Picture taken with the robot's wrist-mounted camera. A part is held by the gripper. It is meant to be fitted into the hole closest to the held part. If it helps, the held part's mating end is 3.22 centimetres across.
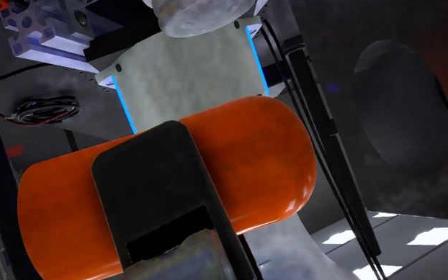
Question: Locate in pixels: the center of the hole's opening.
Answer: (395, 110)
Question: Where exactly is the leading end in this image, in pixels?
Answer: (310, 141)
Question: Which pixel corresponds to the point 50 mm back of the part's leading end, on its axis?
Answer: (120, 206)
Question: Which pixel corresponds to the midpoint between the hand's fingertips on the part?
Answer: (165, 167)
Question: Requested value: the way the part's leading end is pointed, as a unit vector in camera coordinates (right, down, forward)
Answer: [0.94, -0.33, -0.07]
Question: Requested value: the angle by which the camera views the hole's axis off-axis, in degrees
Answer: 57 degrees
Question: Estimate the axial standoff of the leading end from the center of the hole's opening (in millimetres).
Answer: 22.6 mm
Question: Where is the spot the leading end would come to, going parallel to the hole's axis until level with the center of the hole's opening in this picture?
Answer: (389, 111)
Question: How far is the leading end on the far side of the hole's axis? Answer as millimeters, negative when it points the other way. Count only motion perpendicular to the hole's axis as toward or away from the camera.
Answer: 3.0
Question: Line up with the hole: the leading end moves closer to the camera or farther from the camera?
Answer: Closer
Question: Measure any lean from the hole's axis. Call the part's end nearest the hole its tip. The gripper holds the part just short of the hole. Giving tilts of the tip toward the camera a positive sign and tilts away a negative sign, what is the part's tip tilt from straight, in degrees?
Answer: +15°
